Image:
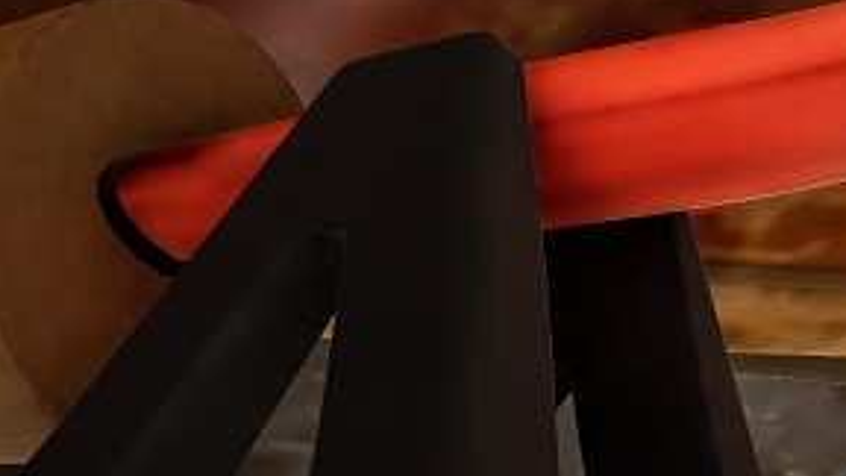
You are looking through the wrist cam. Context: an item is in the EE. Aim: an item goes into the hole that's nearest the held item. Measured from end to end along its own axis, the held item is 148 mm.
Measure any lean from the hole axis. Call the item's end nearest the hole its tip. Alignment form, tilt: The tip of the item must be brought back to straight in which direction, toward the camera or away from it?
The tip must be brought back 3.0° toward the camera.
